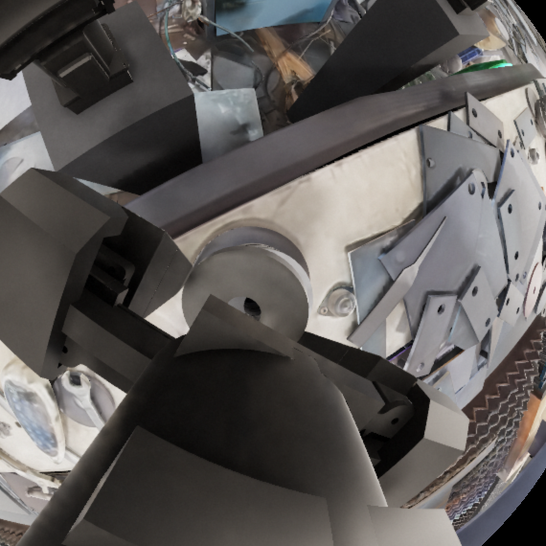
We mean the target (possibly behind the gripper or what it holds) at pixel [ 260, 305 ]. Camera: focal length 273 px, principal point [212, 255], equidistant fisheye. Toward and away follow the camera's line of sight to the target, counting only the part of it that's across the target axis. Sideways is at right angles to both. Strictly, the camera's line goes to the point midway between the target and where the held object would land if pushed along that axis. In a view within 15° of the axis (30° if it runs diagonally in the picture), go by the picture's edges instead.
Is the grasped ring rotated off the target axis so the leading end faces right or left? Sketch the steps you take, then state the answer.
Leading end at [245, 305]
10 mm back along its center line: [242, 314]
If it were straight, that would be at [247, 311]
The difference has a component of 6.2 px left
At about 1.8 px/mm, that's 6.2 / 1.8 = 3.4 mm
Its back end leans asin(3.4 / 10) = 20° that way, so its leading end points right
So: right
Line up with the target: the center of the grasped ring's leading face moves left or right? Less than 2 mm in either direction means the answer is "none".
right
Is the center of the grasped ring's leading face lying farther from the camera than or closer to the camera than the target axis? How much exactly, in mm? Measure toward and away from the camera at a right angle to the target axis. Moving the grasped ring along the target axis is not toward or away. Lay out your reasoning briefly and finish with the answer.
Leading end at [245, 305], target at [260, 305]
Gap along the axis ≈ 15.8 mm
Pushed straight on, it lands at [242, 297]
Its miss has a component of 14.7 px closer to the camera
Scale that way ≈ 1.44 px/mm
Offset = 14.7 / 1.44 = 10.2 mm
So: 10.2 mm closer
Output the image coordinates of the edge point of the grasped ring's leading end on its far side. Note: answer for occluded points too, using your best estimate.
[269, 351]
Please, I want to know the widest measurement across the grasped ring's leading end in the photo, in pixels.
123
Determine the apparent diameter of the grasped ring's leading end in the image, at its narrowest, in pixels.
106
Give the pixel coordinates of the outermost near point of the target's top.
[235, 254]
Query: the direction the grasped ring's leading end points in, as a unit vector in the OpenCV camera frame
[0.27, -0.33, 0.90]
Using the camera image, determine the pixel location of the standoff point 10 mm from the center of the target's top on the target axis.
[263, 310]
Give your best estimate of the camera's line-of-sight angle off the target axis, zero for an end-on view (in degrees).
22
